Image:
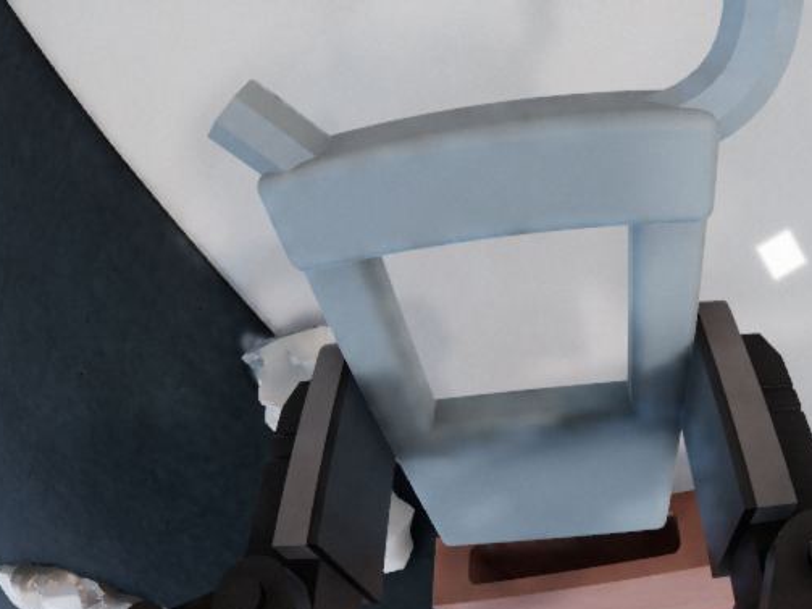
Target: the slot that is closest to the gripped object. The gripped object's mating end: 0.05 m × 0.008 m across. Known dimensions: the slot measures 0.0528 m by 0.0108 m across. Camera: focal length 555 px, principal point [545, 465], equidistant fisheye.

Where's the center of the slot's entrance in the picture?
[568, 550]
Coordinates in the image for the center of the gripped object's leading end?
[553, 525]
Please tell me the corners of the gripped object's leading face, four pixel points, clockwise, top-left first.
[445, 518], [661, 500], [666, 530], [444, 548]
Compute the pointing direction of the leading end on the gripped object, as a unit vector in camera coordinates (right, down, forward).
[0.10, 0.56, 0.82]
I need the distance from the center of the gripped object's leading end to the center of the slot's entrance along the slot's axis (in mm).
10 mm
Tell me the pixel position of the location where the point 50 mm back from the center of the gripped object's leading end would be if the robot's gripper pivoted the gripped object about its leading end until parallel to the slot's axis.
[448, 392]
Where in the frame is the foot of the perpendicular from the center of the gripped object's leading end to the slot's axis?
[555, 533]
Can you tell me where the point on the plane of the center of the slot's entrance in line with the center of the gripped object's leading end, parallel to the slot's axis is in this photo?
[566, 542]
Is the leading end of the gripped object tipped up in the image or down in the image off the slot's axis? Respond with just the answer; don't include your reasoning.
down
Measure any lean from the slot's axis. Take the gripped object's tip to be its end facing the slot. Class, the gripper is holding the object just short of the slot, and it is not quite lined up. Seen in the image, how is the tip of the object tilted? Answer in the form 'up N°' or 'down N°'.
down 3°
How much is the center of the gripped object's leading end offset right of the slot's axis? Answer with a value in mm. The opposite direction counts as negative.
0
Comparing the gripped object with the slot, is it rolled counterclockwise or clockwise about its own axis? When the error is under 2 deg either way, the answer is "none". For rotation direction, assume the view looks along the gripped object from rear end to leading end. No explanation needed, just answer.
none
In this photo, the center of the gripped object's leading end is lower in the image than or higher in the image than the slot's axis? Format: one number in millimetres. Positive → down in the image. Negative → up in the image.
-2
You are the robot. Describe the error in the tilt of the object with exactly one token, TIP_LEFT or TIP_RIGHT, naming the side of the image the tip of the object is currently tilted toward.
TIP_LEFT
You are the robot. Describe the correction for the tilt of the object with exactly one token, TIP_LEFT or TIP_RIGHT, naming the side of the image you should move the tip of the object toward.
TIP_RIGHT
